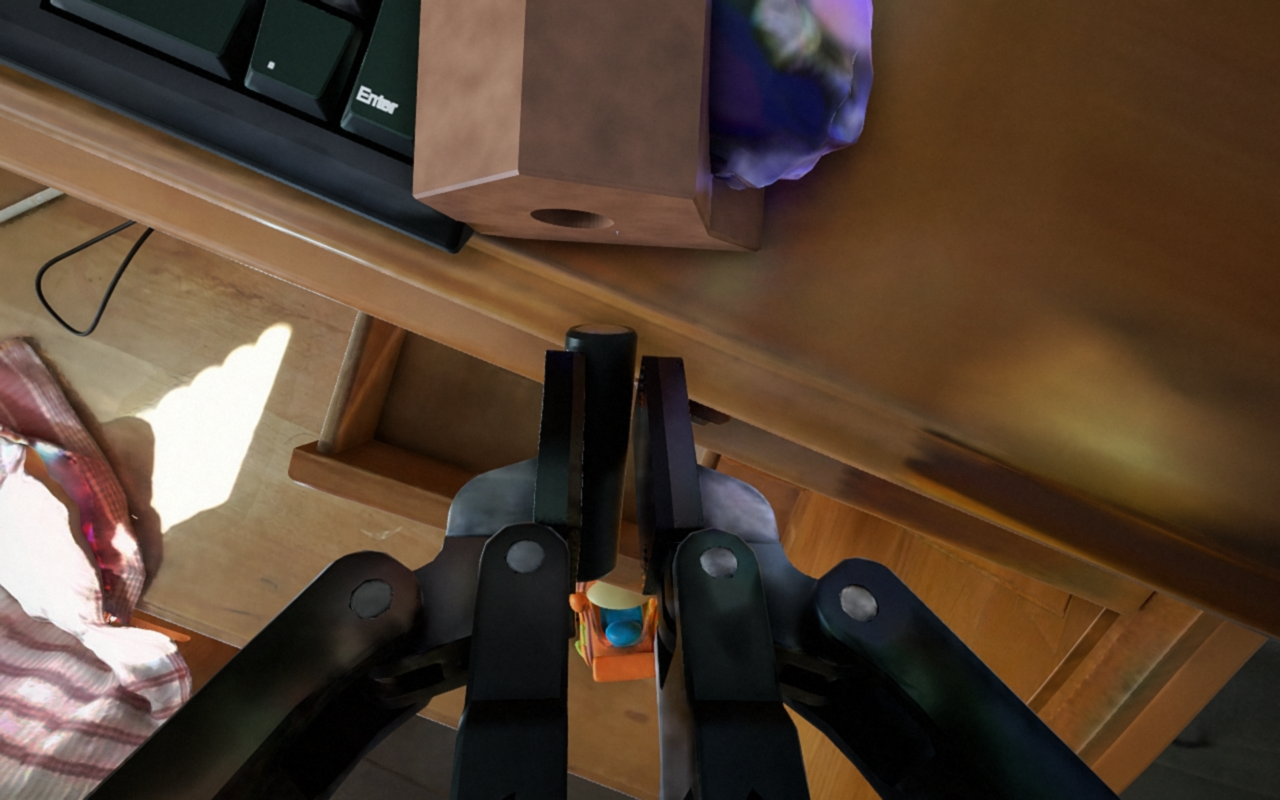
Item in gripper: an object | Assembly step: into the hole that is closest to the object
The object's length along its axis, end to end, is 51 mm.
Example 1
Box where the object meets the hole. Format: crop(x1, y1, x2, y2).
crop(340, 80, 900, 640)
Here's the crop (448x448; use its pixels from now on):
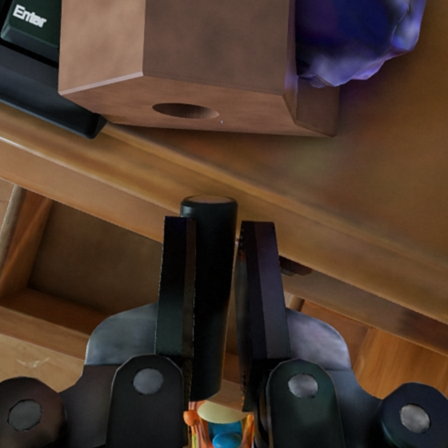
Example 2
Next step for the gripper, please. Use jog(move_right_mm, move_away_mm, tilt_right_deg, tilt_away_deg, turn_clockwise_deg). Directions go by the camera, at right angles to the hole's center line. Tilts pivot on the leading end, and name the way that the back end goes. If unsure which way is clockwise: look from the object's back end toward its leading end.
jog(-6.5, -1.8, 0, -14, 0)
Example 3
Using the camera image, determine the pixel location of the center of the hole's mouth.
x=185, y=111
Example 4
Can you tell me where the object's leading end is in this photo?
x=210, y=198
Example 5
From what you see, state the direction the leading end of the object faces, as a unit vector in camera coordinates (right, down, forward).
[0.06, -0.96, -0.26]
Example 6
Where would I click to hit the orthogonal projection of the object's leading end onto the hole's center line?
x=181, y=196
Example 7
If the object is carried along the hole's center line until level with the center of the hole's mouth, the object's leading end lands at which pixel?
x=214, y=115
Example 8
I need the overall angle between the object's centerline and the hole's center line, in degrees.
14 deg
